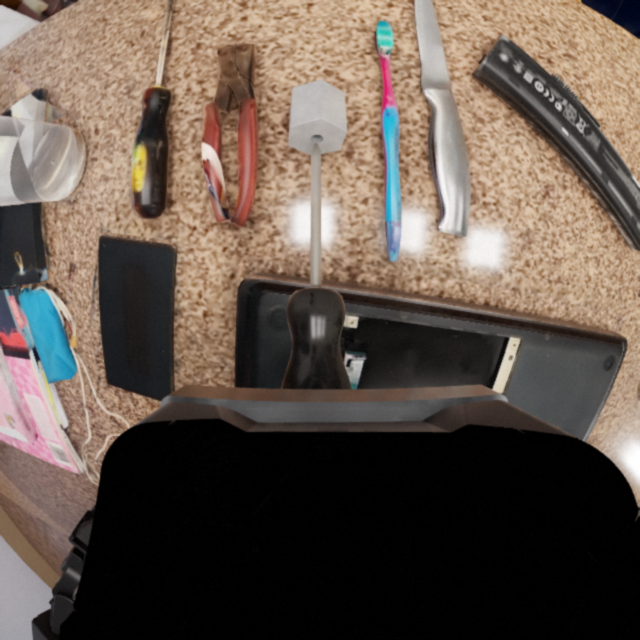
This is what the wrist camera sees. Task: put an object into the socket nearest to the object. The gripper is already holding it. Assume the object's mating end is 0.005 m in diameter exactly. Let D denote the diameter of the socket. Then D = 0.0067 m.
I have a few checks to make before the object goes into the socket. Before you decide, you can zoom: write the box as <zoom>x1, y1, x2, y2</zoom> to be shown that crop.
<zoom>270, 90, 370, 190</zoom>
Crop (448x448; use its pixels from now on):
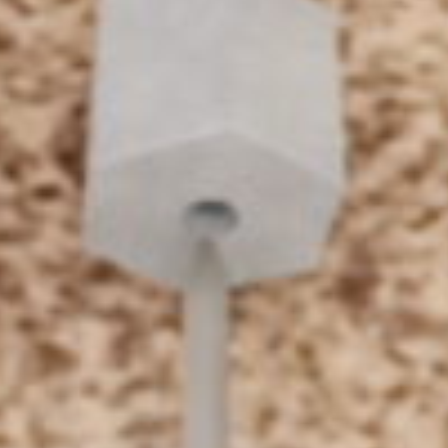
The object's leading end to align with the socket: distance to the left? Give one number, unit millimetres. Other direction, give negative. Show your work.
Leading end at [206, 240], socket at [209, 218]
Gap along the axis ≈ 0.7 mm
Pushed straight in, it lands at [205, 236]
Its miss has a component of 4.0 px to the left
Scale that way ≈ 8.81 px/mm
Offset = 4.0 / 8.81 = 0.5 mm
Final answer: -0.5
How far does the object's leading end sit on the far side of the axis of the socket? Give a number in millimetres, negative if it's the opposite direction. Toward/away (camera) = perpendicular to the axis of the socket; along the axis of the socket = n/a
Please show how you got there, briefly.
Leading end at [206, 240], socket at [209, 218]
Gap along the axis ≈ 0.7 mm
Pushed straight in, it lands at [205, 236]
Its miss has a component of 17.9 px further from the camera
Scale that way ≈ 5.26 px/mm
Offset = 17.9 / 5.26 = 3.4 mm
Final answer: 3.4
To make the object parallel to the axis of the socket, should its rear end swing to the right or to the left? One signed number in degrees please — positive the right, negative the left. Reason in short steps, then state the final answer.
Leading end at [206, 240]
20 mm back along its center line: [206, 383]
If it were straight, that would be at [206, 380]
The difference has a component of 0.0 px to the right
At about 9.21 px/mm, that's 0.0 / 9.21 = 0.0 mm
Its rear end leans asin(0.0 / 20) = 0° that way
Final answer: 0
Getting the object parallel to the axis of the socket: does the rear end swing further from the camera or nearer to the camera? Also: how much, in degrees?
2° nearer
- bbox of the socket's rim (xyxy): [180, 200, 239, 235]
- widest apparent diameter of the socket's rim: 59 px
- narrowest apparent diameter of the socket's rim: 35 px
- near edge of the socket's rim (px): [209, 200]
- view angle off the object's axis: 53°
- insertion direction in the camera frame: [-0.01, -0.99, 0.12]
